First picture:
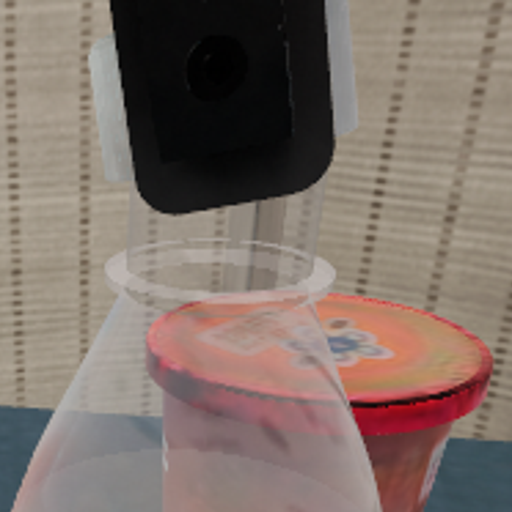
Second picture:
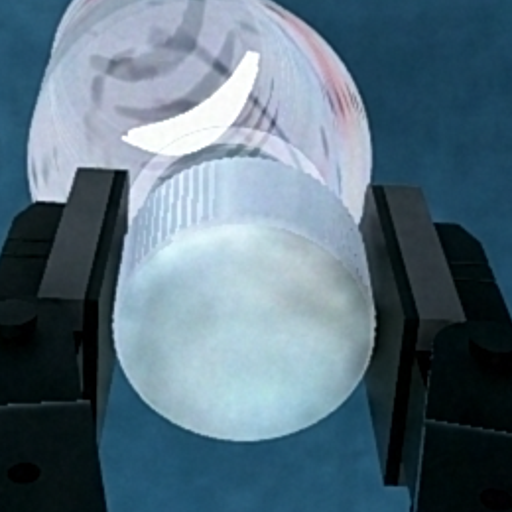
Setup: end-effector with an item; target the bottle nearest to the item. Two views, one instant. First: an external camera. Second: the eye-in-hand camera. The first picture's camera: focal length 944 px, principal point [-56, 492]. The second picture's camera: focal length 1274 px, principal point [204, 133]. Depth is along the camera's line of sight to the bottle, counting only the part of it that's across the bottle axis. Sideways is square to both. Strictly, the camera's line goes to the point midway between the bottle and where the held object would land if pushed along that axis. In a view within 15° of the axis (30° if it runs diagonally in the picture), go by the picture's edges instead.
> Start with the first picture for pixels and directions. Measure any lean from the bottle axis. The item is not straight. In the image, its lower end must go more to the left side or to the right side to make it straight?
left

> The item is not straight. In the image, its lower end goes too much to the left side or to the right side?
right

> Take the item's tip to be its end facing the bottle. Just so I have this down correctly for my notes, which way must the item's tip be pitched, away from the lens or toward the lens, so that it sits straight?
Away

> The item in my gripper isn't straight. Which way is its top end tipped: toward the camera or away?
Away from the camera.

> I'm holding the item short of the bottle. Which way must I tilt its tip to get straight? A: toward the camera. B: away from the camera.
B
